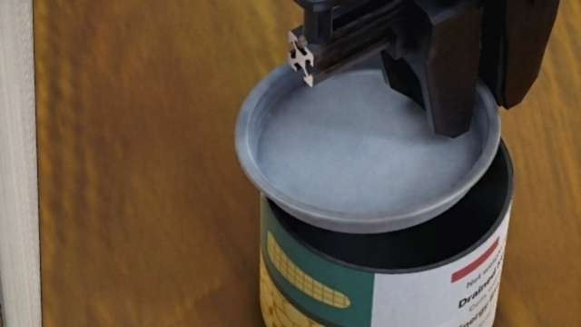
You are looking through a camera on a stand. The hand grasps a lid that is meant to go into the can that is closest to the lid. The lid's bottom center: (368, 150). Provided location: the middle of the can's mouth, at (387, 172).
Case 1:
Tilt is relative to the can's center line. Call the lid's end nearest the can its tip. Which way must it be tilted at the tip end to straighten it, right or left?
left

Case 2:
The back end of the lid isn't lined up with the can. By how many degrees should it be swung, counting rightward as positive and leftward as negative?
+5°

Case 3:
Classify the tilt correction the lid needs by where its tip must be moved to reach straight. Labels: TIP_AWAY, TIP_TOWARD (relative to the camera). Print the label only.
TIP_AWAY

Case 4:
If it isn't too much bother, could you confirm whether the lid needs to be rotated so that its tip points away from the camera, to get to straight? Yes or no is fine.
Yes

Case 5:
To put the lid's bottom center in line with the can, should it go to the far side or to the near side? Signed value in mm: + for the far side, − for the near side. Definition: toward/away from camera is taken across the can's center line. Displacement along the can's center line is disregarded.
-1.6

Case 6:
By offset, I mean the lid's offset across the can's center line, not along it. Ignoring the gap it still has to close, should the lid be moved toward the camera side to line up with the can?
Yes

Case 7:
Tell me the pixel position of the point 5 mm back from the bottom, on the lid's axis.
(367, 135)

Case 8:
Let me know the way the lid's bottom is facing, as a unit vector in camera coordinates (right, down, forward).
[0.07, 0.71, 0.70]

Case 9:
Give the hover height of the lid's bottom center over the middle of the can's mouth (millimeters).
6.5

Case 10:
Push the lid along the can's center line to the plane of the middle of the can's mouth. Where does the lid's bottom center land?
(367, 166)

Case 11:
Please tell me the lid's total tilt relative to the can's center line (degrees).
8
